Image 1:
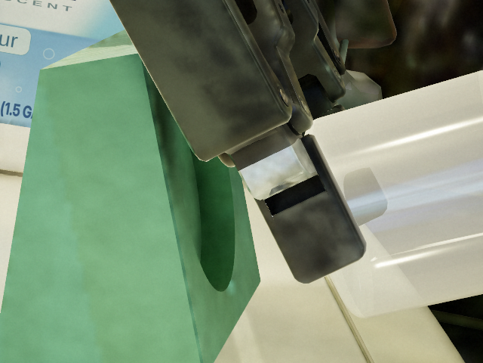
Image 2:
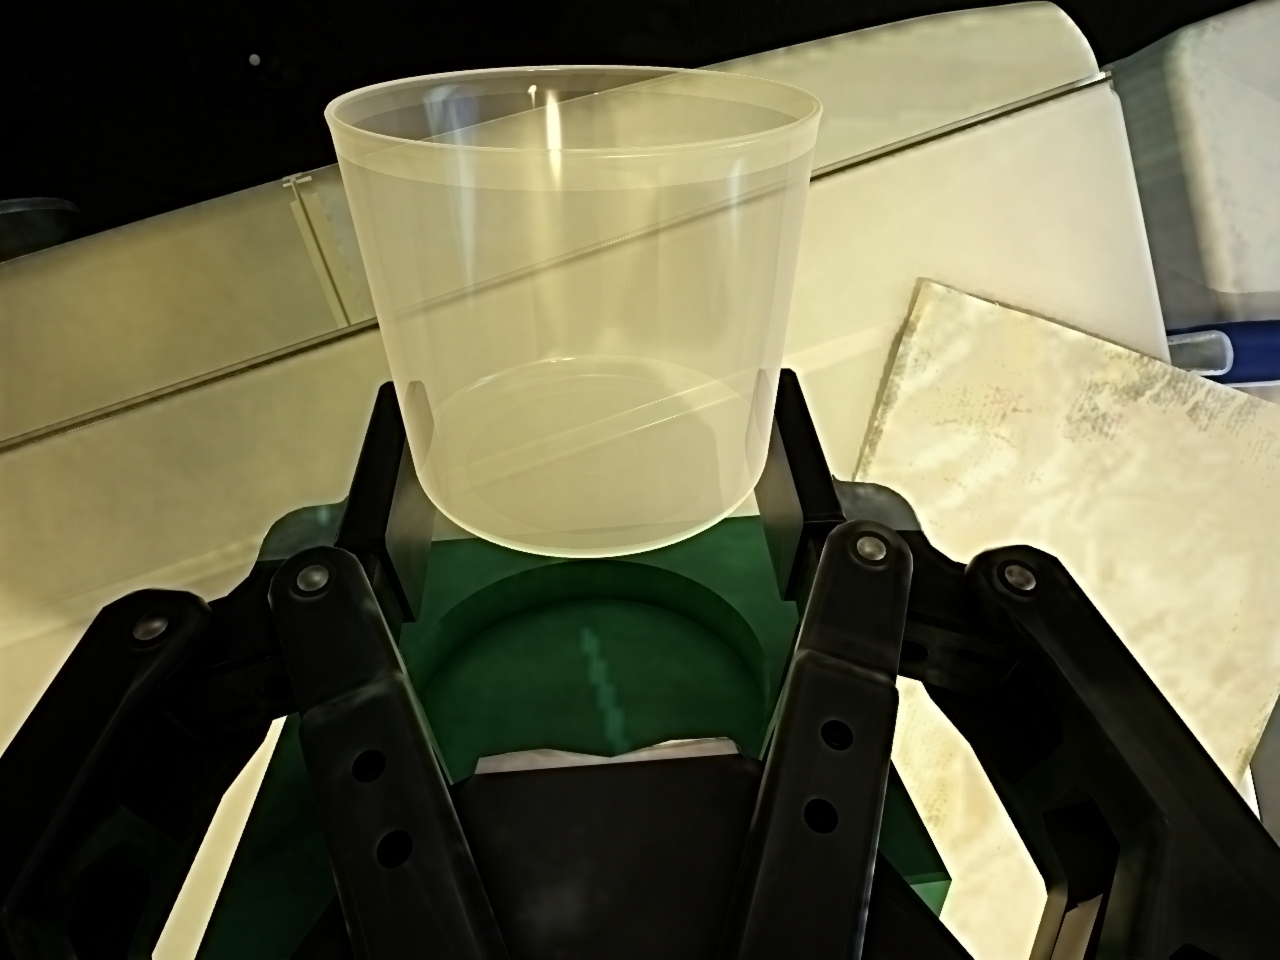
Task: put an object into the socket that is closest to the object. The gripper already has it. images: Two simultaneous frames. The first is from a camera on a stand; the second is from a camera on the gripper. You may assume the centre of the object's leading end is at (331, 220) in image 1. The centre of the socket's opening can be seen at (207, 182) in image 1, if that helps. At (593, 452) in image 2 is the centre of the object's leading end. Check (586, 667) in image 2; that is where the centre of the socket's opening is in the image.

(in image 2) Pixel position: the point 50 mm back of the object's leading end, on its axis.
(580, 157)
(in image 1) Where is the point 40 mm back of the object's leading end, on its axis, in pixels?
(460, 188)
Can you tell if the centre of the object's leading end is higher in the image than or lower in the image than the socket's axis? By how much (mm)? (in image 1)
Lower, 17.0 mm
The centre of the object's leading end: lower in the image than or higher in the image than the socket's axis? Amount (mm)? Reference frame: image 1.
Lower, 17.0 mm
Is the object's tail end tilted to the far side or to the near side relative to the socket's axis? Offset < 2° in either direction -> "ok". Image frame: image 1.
ok
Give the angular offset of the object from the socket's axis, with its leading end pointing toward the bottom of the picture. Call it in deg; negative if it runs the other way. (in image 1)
6.1
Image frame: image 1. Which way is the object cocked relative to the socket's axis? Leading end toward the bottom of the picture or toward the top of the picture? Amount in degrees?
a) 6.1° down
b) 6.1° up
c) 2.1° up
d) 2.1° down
a
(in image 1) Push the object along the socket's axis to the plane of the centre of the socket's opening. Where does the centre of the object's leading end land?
(214, 237)
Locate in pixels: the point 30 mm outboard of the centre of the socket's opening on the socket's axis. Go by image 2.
(576, 534)
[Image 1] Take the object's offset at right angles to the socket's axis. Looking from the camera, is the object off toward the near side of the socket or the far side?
Near side
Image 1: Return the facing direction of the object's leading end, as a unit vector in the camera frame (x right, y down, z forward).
[-0.94, 0.25, 0.22]
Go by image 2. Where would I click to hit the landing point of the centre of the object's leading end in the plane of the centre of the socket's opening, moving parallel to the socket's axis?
(601, 608)
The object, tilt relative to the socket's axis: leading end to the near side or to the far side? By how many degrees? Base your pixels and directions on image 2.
Far side, 6.2°
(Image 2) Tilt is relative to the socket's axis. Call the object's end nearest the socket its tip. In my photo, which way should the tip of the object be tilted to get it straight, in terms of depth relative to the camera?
Toward the camera
